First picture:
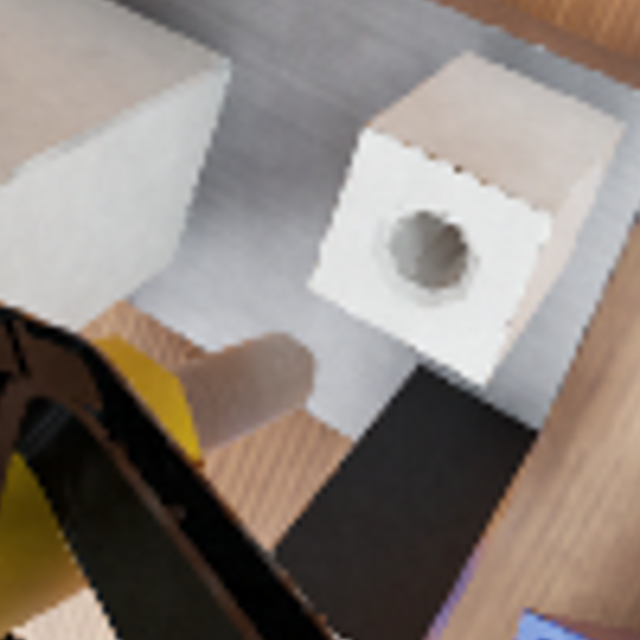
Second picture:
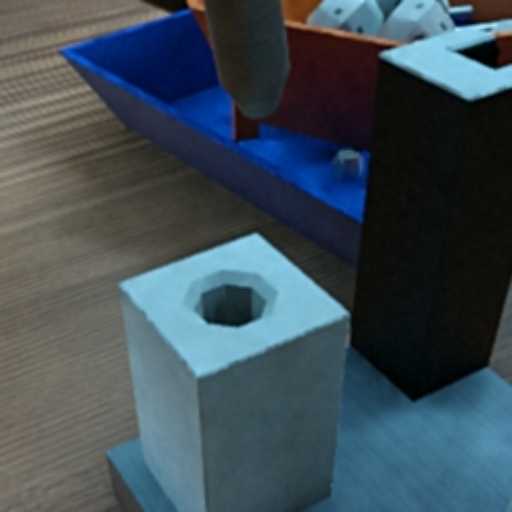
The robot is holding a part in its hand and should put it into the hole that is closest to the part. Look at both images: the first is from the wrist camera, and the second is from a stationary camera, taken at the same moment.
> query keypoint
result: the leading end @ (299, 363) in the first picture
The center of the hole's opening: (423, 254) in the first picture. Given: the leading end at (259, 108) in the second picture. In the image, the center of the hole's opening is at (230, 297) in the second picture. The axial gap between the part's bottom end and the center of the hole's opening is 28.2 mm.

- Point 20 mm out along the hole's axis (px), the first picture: (361, 320)
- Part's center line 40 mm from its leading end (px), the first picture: (86, 453)
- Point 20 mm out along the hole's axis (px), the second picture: (226, 170)
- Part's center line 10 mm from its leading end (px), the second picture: (247, 31)
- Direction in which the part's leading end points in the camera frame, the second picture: [0.21, 0.58, 0.79]
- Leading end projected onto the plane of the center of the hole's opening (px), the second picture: (259, 299)
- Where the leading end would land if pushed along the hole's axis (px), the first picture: (395, 265)
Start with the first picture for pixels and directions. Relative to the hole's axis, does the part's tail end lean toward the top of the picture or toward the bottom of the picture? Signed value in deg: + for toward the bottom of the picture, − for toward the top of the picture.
-14
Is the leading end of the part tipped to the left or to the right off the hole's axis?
Right
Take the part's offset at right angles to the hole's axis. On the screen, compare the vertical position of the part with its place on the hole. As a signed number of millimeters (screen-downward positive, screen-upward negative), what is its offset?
+2.2 mm
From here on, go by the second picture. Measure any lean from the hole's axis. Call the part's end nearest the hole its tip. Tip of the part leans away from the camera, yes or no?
Yes
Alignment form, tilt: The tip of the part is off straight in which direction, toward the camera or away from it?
The tip is off straight by 12° away from the camera.
